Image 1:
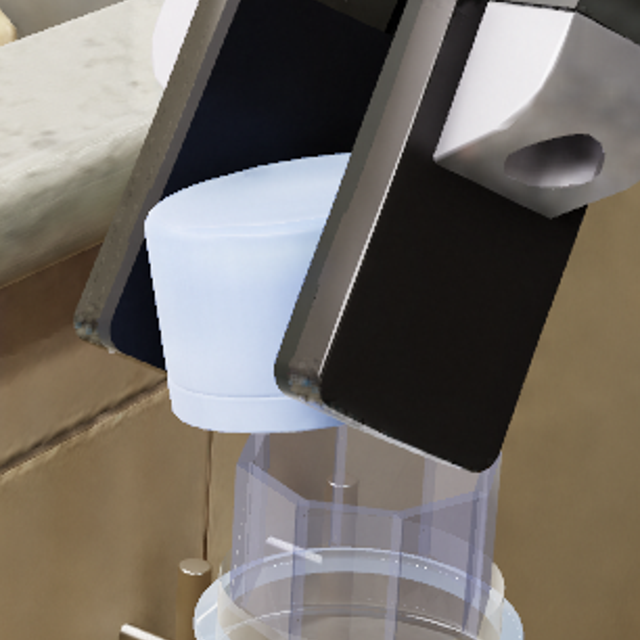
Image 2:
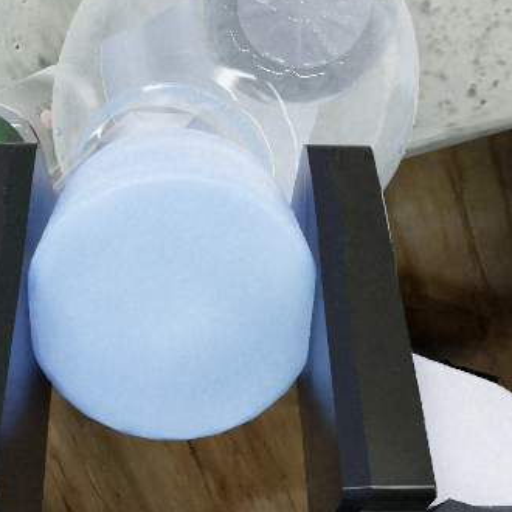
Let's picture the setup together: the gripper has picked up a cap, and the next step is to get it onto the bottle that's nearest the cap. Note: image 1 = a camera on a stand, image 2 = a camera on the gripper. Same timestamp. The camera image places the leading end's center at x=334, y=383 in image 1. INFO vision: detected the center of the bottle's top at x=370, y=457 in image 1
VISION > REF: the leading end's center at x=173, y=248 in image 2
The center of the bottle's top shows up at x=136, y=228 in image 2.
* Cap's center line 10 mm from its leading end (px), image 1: x=317, y=278
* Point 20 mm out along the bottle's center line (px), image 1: x=384, y=254
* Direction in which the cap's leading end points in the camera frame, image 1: [0.15, 0.96, 0.25]
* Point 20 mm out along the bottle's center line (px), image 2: x=80, y=304
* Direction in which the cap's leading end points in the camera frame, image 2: [-0.02, -0.29, 0.96]
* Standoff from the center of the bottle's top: 5 mm
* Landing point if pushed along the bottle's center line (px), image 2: x=182, y=232
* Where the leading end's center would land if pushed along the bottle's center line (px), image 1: x=331, y=432
